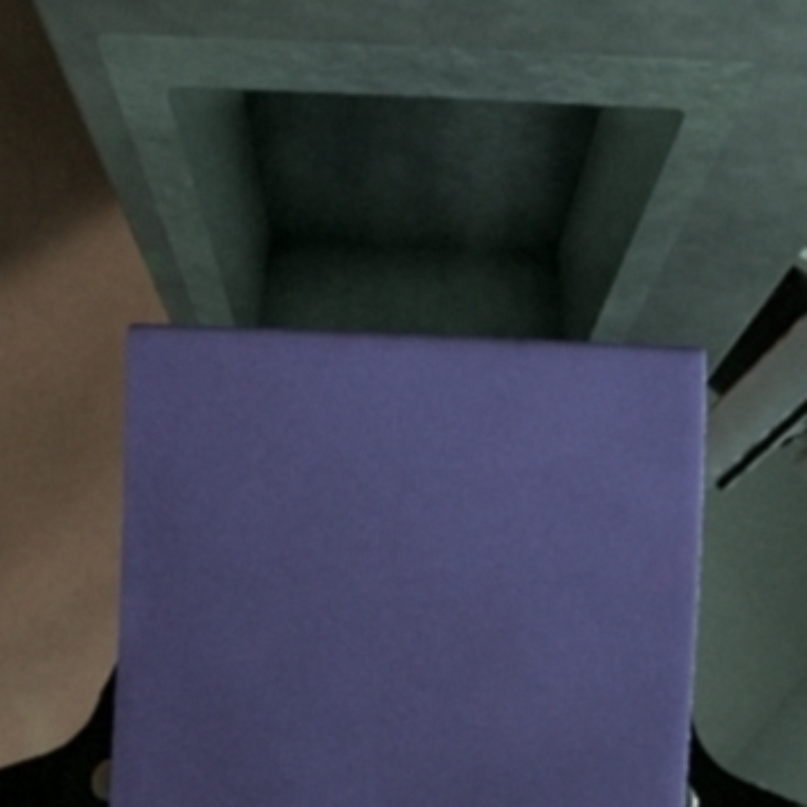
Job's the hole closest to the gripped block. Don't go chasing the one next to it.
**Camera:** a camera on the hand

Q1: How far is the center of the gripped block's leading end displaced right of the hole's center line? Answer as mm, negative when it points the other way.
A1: -0.2
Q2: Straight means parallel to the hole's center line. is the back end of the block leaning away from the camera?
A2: yes
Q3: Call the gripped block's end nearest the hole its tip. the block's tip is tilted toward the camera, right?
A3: yes
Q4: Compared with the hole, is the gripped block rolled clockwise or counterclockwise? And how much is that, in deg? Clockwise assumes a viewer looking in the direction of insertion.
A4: 0°
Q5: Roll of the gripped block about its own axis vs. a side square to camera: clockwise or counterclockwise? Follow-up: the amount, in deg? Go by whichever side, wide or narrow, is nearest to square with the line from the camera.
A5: Clockwise, 1°
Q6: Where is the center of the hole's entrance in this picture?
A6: (416, 274)
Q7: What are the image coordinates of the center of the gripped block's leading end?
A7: (412, 363)
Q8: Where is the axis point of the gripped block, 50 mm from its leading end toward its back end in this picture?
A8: (397, 708)
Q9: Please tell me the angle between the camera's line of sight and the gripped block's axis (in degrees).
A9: 84°
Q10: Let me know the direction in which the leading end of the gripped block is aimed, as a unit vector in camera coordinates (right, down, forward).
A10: [0.04, -1.00, 0.01]
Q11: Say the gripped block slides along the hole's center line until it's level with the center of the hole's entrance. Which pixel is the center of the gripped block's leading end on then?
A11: (415, 273)
